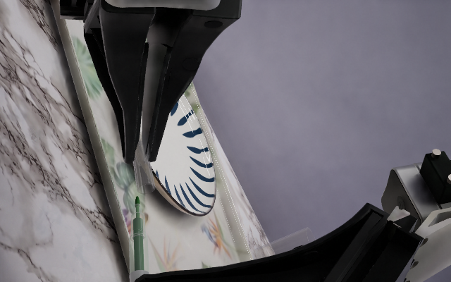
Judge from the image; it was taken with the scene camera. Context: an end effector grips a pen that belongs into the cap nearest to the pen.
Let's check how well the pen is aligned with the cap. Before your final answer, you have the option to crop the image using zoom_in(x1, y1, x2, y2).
zoom_in(100, 160, 200, 260)
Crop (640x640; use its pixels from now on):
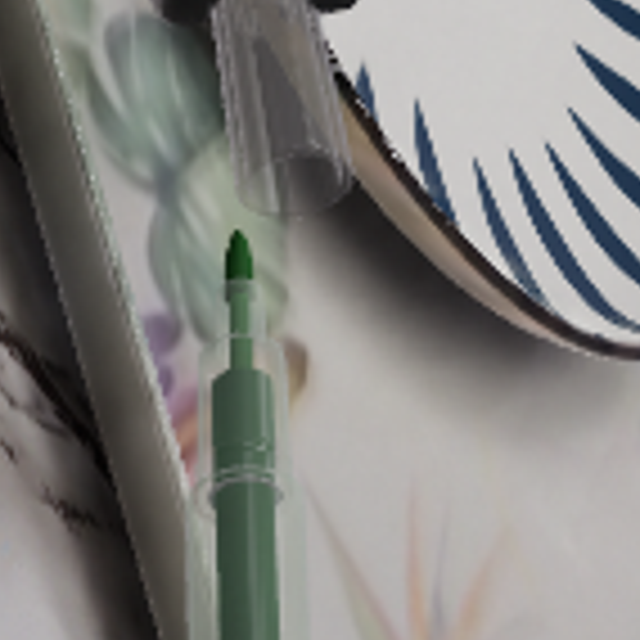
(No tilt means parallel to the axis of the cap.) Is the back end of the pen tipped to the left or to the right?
left
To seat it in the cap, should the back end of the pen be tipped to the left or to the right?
right
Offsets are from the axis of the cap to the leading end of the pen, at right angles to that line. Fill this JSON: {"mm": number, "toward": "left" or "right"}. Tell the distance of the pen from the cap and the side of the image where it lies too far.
{"mm": 6, "toward": "left"}
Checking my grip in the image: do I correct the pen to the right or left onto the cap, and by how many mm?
Right, 6 mm
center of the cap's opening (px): (295,184)
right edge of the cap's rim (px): (343,176)
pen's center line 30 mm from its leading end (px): (245,528)
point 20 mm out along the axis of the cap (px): (327,372)
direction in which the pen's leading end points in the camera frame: [-0.14, -0.75, 0.65]
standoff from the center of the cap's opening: 4 mm
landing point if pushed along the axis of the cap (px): (232,197)
